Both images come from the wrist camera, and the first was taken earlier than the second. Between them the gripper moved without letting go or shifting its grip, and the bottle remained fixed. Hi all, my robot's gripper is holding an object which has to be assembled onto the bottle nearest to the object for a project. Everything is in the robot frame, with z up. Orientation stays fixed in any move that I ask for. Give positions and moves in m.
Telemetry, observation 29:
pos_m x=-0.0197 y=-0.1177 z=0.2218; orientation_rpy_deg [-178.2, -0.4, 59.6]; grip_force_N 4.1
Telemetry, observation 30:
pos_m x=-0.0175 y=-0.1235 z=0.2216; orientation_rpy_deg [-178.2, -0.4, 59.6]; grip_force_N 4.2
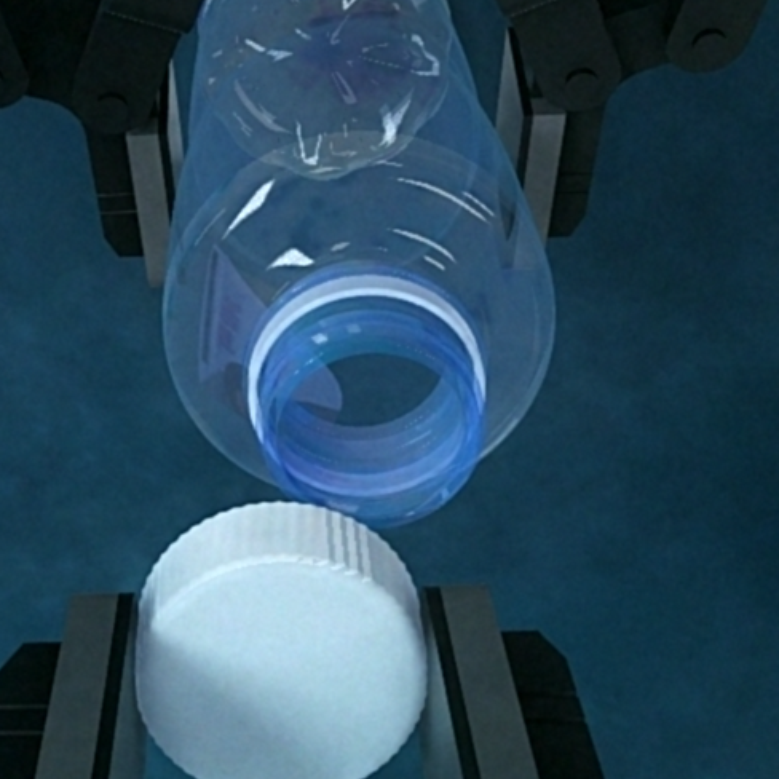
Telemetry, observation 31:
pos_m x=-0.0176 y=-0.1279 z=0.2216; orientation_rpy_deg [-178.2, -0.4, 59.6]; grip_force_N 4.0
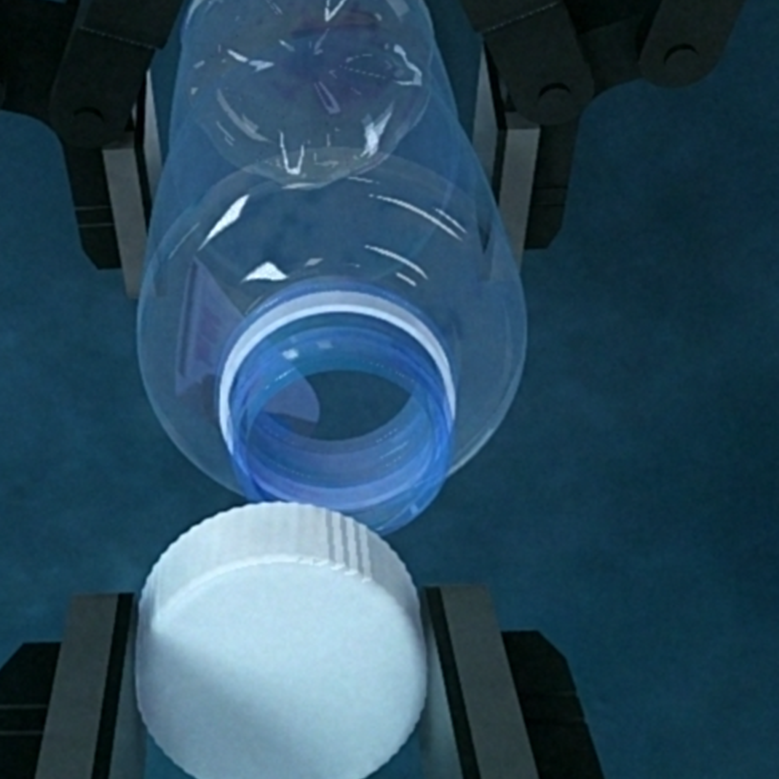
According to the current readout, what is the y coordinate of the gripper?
-0.1279 m

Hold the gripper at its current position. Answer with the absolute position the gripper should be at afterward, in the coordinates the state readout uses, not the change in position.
x=-0.0176 y=-0.1279 z=0.2216

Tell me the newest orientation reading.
[-178.2, -0.4, 59.6]
